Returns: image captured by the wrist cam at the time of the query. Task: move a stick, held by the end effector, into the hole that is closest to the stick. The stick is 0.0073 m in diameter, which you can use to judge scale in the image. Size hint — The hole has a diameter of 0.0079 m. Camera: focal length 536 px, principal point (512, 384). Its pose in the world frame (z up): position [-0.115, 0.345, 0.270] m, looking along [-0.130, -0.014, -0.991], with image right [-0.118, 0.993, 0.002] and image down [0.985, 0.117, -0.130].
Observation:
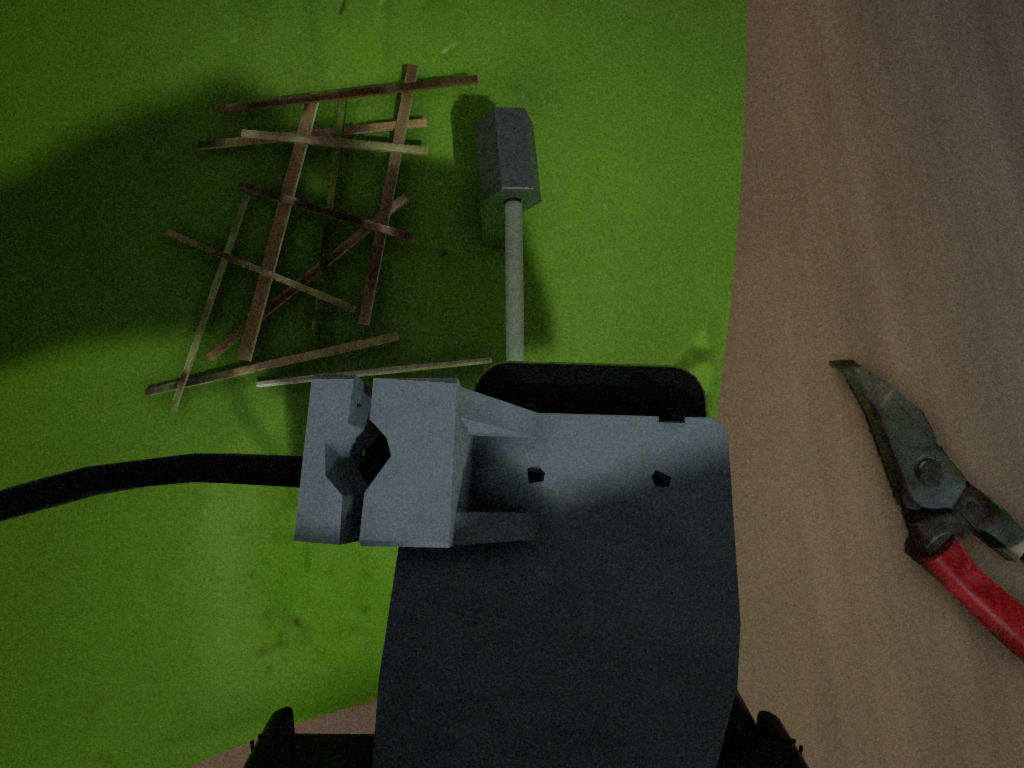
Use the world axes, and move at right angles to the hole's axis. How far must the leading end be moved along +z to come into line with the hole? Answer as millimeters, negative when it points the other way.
-8.4

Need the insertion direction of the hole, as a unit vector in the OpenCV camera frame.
[-0.09, -0.99, 0.13]

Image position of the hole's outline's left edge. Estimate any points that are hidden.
(503, 202)

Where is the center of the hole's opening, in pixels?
(512, 201)

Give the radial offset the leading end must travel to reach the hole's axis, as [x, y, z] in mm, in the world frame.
[0.0, 0.0, -8.4]

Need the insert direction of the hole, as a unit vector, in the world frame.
[-0.98, -0.21, 0.00]

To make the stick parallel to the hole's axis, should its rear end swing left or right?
Right

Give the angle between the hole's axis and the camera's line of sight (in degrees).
64

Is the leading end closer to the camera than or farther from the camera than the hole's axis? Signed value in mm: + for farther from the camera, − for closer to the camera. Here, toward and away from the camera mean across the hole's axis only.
-8.4

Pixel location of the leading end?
(513, 205)

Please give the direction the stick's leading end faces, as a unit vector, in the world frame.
[-0.99, -0.13, -0.09]

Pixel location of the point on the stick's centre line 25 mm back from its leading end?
(514, 259)

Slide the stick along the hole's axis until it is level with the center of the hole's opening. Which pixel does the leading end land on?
(512, 192)

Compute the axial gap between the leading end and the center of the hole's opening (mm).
5.7

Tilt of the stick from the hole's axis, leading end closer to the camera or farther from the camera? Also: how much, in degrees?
5° farther

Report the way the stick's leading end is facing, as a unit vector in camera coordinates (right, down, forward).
[-0.01, -0.98, 0.22]
